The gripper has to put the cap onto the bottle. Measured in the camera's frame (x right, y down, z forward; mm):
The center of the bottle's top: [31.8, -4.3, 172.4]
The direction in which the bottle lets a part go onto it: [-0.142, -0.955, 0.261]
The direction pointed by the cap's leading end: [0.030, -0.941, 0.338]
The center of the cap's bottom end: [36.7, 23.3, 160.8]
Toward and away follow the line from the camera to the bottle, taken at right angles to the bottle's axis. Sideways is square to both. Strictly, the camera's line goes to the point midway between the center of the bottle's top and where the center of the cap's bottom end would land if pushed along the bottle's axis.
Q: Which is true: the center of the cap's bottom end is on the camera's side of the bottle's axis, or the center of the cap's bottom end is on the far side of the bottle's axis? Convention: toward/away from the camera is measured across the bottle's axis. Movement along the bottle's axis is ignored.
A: Camera's side

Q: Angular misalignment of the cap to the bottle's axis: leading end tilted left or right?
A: Right

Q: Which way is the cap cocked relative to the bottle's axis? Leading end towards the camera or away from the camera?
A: Away

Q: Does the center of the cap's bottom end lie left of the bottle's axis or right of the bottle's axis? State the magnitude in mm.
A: Right, 1.6 mm
